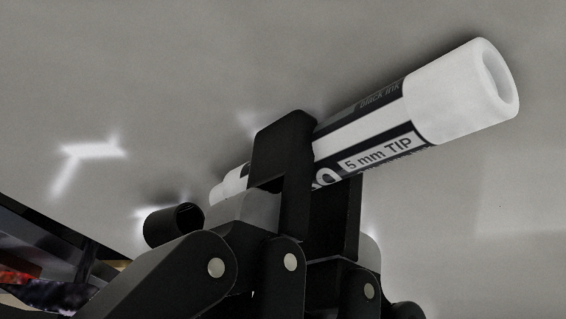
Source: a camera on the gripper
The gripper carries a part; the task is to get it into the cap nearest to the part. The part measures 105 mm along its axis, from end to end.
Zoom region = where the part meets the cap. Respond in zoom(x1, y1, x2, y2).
zoom(140, 130, 270, 260)
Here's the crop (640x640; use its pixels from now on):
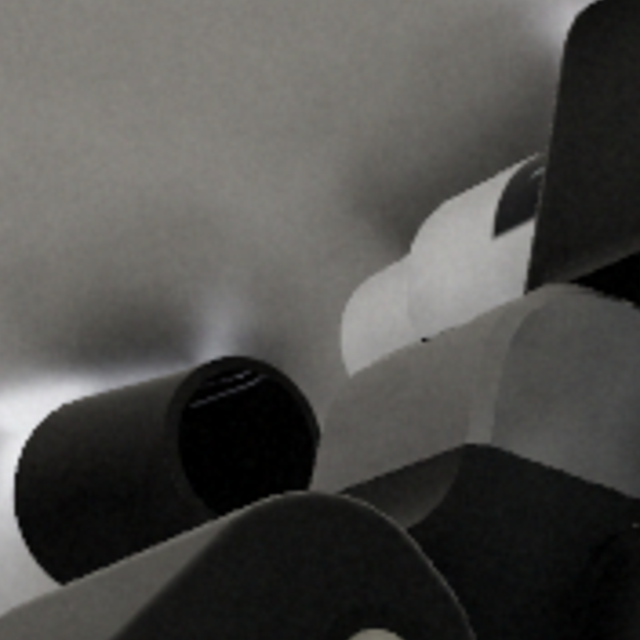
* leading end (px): (408, 346)
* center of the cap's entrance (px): (247, 446)
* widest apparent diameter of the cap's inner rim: 158 px
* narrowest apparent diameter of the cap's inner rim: 132 px
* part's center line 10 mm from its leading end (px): (483, 312)
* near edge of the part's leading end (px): (346, 369)
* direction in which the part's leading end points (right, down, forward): [-0.65, 0.31, 0.70]
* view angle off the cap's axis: 35°
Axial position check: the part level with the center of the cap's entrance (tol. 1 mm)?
no
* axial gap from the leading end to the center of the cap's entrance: 24 mm
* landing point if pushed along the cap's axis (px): (236, 412)
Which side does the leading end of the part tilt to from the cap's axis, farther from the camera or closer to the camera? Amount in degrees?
3° farther
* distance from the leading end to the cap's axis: 3 mm
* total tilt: 4°
